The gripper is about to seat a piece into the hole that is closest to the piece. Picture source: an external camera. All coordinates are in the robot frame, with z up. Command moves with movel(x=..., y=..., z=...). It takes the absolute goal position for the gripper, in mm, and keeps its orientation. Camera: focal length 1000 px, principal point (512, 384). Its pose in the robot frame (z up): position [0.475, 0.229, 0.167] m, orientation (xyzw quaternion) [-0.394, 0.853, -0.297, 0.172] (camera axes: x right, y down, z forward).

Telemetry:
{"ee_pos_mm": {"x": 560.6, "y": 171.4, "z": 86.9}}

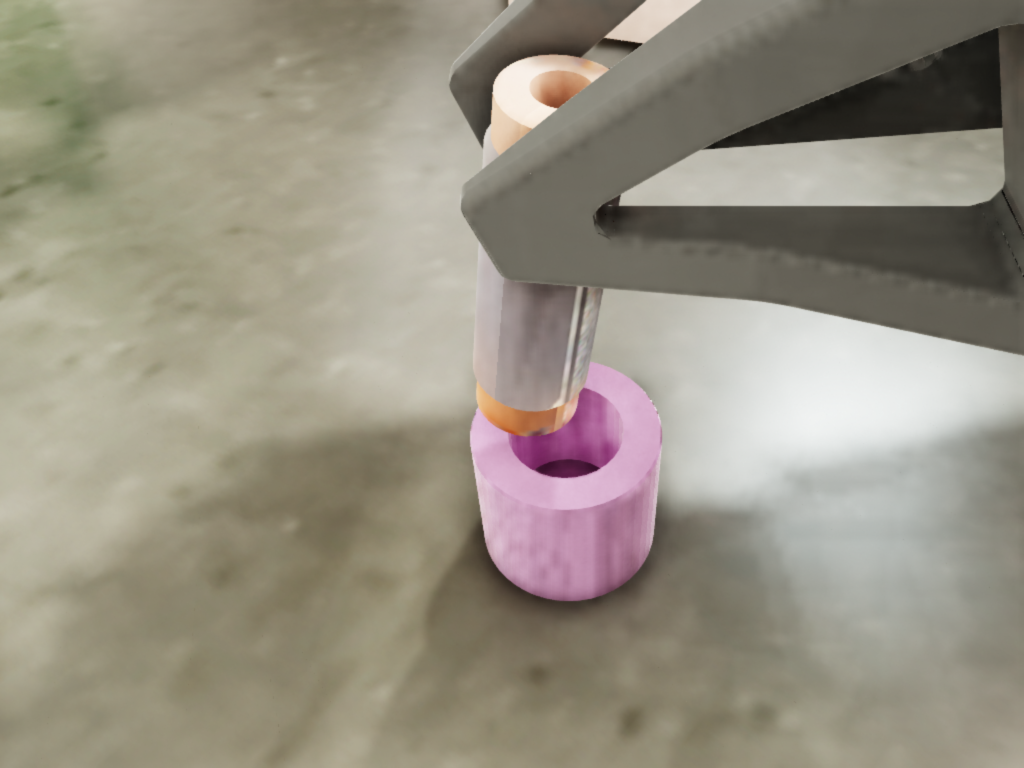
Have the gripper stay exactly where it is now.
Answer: movel(x=560.6, y=171.4, z=86.9)
